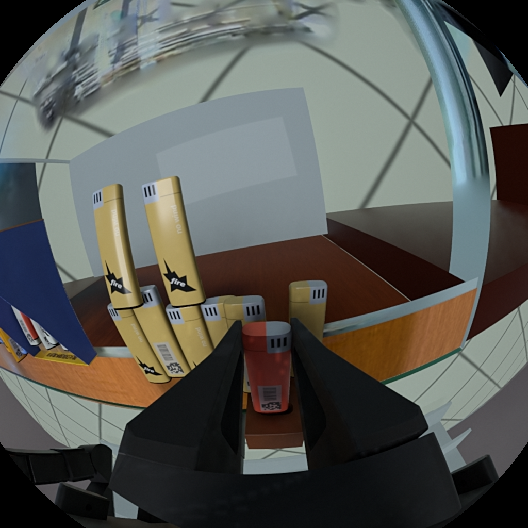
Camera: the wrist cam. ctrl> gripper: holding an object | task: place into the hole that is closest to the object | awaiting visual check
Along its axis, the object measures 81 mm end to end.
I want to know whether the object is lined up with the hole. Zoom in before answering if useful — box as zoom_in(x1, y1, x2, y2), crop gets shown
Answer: zoom_in(210, 280, 360, 430)
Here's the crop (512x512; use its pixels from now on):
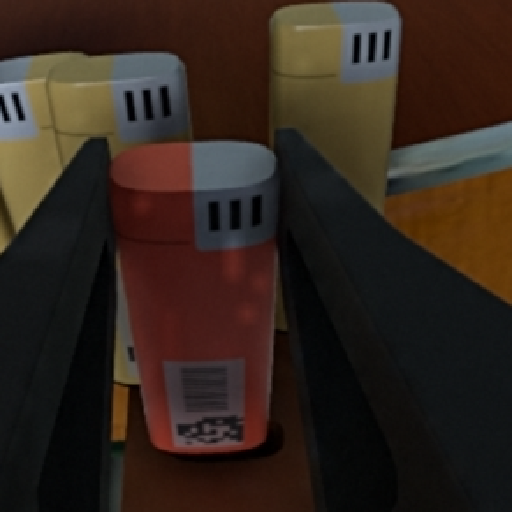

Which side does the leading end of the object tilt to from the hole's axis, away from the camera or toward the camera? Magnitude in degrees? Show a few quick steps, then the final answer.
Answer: Leading end at [208, 434]
50 mm back along its center line: [200, 298]
If it were straight, that would be at [199, 274]
The difference has a component of 22.3 px toward the camera
At about 3.99 px/mm, that's 22.3 / 3.99 = 5.6 mm
Its rear end leans asin(5.6 / 50) = 6° that way, so its leading end points away from the camera
Final answer: away, 6°

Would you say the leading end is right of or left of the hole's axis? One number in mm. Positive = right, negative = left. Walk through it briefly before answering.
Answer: Leading end at [208, 434], hole at [224, 439]
Gap along the axis ≈ 2.8 mm
Pushed straight in, it lands at [209, 441]
Its miss has a component of 15.8 px left
Scale that way ≈ 4.64 px/mm
Offset = 15.8 / 4.64 = 3.4 mm
Final answer: -3.4
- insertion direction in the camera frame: [0.05, 0.95, 0.31]
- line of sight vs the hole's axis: 34°
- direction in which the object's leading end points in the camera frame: [0.05, 0.91, 0.42]
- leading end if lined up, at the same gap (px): [224, 432]
